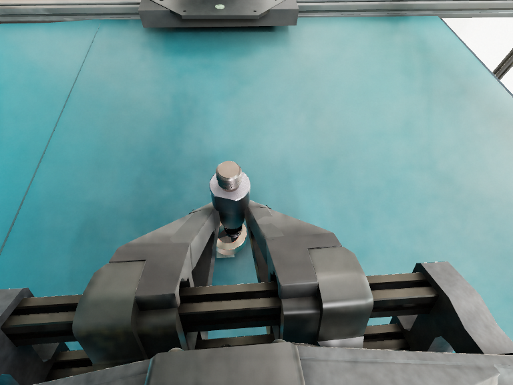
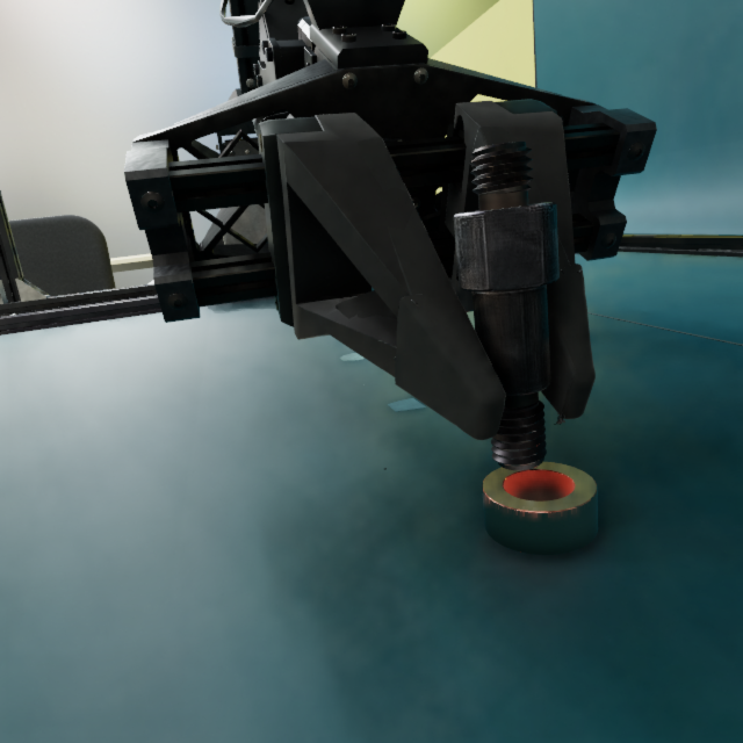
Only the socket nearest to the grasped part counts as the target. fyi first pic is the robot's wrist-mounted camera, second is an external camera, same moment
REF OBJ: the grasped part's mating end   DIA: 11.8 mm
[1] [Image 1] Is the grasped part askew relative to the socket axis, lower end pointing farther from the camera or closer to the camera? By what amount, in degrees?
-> farther, 0.2°
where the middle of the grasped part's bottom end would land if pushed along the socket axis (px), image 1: (234, 234)
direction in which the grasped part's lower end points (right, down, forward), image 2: [0.12, 0.96, 0.26]
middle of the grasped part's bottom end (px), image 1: (233, 230)
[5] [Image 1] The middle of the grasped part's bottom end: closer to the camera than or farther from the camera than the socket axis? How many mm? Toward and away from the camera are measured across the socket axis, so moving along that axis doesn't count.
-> closer, 1.8 mm
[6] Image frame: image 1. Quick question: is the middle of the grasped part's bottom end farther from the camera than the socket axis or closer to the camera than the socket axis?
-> closer
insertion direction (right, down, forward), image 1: [-0.03, 0.53, 0.84]
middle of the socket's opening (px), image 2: (538, 484)
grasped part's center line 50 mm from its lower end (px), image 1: (230, 189)
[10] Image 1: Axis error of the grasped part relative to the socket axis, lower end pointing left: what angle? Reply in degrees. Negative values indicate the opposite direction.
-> 0.6
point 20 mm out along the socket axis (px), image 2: (534, 400)
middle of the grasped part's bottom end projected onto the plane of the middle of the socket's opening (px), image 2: (519, 485)
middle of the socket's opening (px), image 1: (228, 232)
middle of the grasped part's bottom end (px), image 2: (518, 461)
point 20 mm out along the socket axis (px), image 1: (226, 219)
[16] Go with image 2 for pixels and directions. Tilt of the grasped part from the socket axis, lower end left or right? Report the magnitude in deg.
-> right, 0.6°
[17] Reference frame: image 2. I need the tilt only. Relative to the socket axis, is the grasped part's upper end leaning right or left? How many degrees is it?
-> left, 0.6°
